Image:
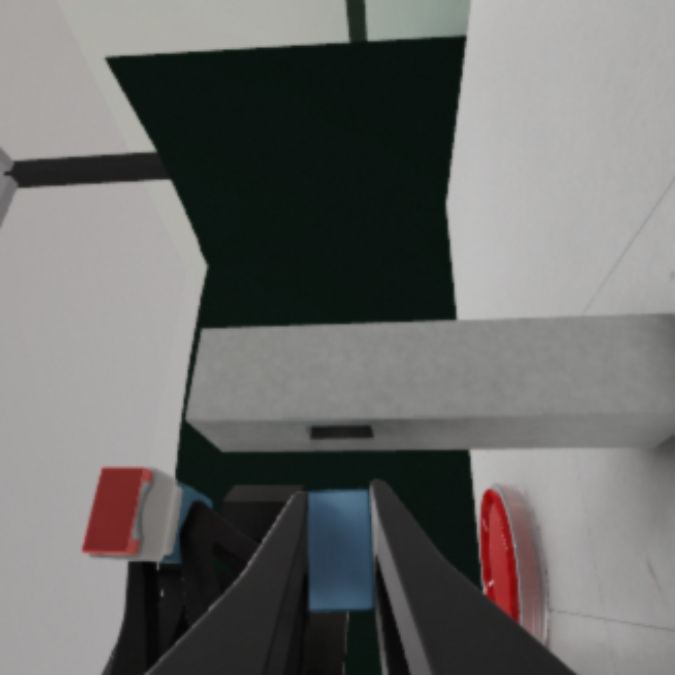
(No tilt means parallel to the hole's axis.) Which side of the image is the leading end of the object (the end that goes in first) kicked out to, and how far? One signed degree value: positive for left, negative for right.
3°

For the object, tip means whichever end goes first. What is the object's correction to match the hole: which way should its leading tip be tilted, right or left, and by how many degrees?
Right, 3 degrees

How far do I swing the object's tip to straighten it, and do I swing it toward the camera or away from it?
7°, away from the camera

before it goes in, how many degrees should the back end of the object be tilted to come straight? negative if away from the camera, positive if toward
+7°
